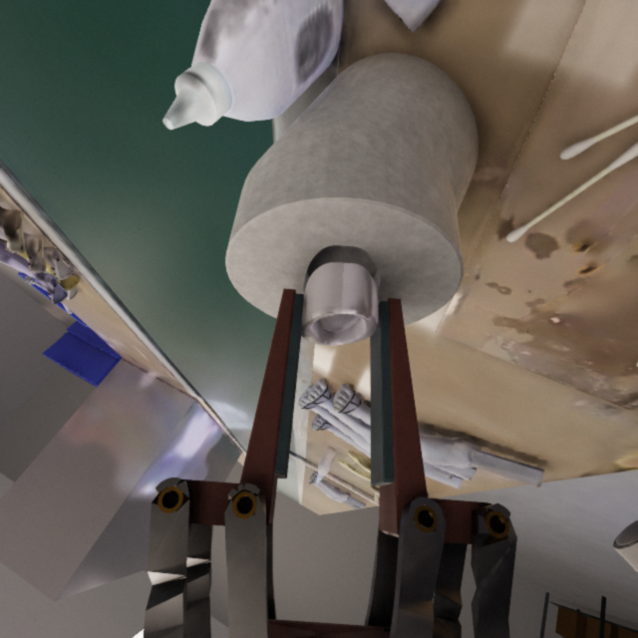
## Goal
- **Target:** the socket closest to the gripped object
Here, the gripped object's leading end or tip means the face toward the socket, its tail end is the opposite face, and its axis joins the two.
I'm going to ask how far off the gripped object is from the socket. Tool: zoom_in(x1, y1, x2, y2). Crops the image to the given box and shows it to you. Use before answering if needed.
zoom_in(260, 210, 410, 360)
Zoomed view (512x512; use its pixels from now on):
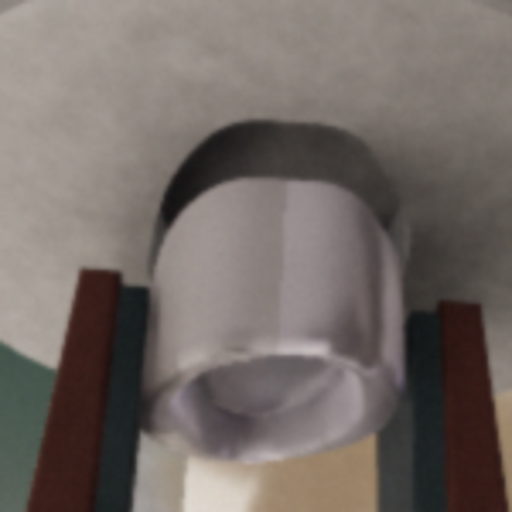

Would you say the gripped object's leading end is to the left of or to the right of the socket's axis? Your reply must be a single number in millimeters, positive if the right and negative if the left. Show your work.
Leading end at (273, 285), socket at (276, 258)
Gap along the axis ≈ 3.7 mm
Pushed straight in, it lands at (275, 257)
Its miss has a component of 1.0 px to the left
Scale that way ≈ 8.78 px/mm
Offset = 1.0 / 8.78 = 0.1 mm
Answer: -0.1

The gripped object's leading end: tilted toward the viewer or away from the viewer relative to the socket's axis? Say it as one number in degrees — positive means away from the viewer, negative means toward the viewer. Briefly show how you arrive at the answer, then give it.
If it were straight, the gripped object would be seen about 59° from end-on
It's seen about 65° from end-on
Its tail end leans 65 - 59 = 6° away from the viewer, so its leading end points toward the viewer
Answer: -6

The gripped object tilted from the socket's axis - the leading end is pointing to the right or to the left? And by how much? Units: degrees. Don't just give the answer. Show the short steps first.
Leading end at (273, 285)
10 mm back along its center line: (268, 367)
If it were straight, that would be at (268, 364)
The difference has a component of 0.9 px to the right
At about 9.16 px/mm, that's 0.9 / 9.16 = 0.1 mm
Its tail end leans asin(0.1 / 10) = 1° that way, so its leading end points to the left
Answer: 1° left

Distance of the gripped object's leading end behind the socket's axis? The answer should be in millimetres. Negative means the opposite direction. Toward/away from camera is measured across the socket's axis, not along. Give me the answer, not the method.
-0.1

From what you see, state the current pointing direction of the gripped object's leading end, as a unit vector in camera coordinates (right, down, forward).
[0.07, -0.93, 0.36]

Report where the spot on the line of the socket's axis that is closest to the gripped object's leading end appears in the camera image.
(274, 286)

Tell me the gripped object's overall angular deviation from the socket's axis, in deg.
6
